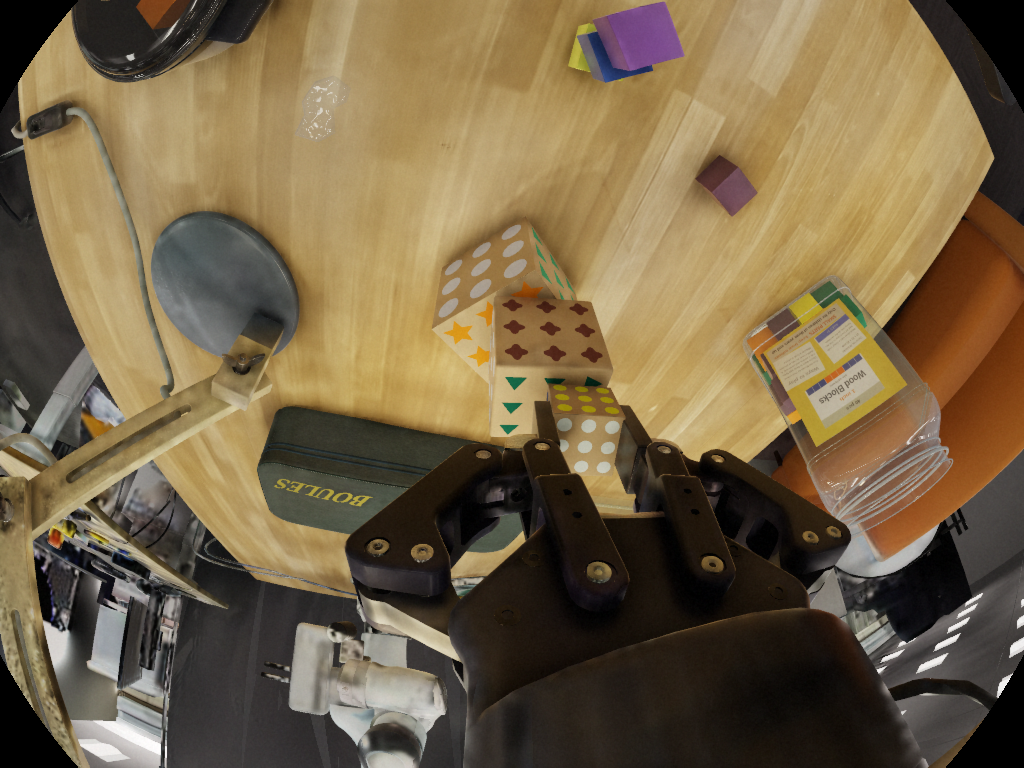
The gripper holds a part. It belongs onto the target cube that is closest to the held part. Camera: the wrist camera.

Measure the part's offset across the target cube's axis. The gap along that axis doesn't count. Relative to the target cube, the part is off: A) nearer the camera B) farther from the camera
A

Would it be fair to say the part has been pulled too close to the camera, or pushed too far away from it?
pulled

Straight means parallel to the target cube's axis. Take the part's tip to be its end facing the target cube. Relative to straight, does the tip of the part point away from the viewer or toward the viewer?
away

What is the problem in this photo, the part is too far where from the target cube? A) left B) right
B

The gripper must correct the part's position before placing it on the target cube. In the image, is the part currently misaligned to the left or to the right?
To the right

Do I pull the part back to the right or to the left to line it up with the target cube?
left
